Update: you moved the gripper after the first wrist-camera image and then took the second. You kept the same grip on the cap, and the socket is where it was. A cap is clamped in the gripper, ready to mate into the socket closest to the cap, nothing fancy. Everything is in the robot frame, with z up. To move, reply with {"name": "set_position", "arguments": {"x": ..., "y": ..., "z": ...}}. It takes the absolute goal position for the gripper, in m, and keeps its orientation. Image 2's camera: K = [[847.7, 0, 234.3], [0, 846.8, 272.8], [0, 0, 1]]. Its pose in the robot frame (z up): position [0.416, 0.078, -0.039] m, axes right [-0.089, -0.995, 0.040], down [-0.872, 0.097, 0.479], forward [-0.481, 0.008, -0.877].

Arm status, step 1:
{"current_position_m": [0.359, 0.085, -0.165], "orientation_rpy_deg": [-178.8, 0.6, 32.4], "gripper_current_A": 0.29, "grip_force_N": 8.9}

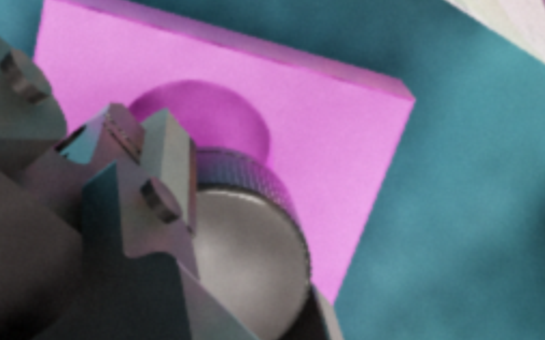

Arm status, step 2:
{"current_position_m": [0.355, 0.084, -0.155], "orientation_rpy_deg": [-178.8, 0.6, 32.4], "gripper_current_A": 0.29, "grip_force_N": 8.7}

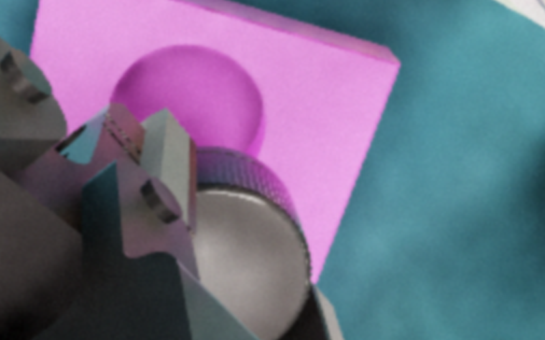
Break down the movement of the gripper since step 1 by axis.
[-0.004, -0.001, 0.010]
